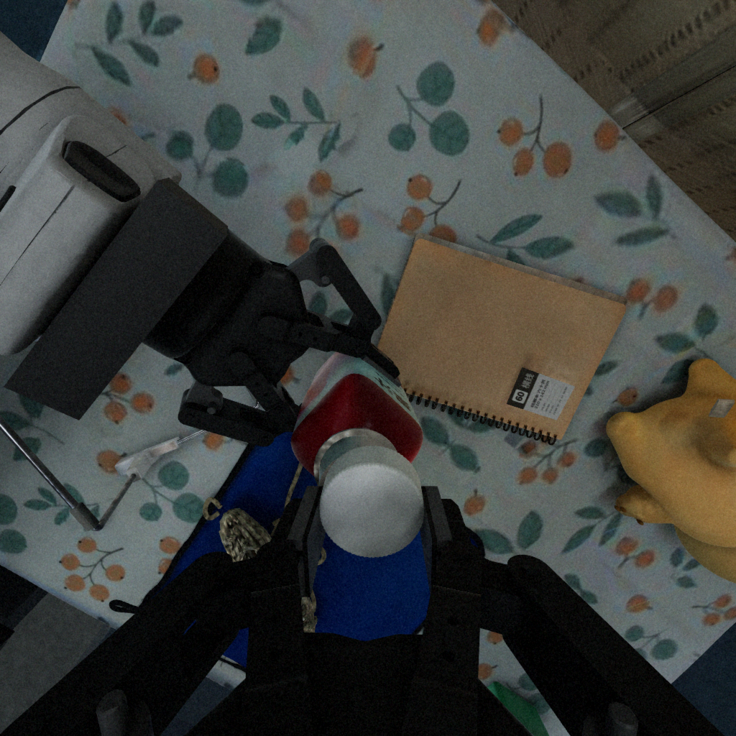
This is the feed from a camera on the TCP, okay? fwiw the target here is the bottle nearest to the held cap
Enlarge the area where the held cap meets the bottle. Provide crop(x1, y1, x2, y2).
crop(310, 420, 480, 590)
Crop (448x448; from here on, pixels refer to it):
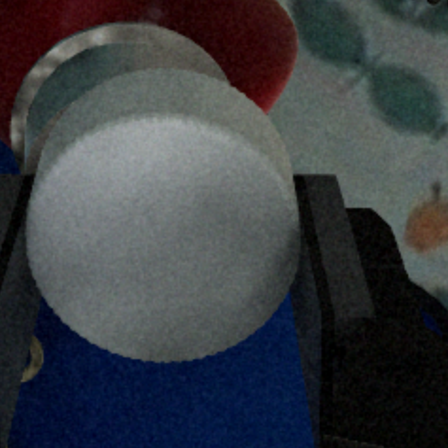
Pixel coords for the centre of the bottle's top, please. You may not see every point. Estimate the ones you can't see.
(126, 181)
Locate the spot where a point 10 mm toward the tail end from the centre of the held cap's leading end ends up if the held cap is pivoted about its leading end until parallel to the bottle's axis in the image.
(167, 221)
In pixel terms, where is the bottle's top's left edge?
(22, 186)
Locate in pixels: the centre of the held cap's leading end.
(164, 186)
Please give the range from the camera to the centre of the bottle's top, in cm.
17.6 cm
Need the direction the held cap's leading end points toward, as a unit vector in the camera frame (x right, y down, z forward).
[0.03, -0.21, 0.98]
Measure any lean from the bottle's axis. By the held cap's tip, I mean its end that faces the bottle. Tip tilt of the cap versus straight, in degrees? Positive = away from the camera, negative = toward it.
+2°
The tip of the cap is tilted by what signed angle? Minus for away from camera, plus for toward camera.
-2°
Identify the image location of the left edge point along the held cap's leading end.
(37, 188)
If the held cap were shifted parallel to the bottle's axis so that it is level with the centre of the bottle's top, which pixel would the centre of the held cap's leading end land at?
(164, 180)
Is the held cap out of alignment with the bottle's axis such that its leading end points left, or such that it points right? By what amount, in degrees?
3 degrees right
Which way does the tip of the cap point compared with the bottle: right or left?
Right
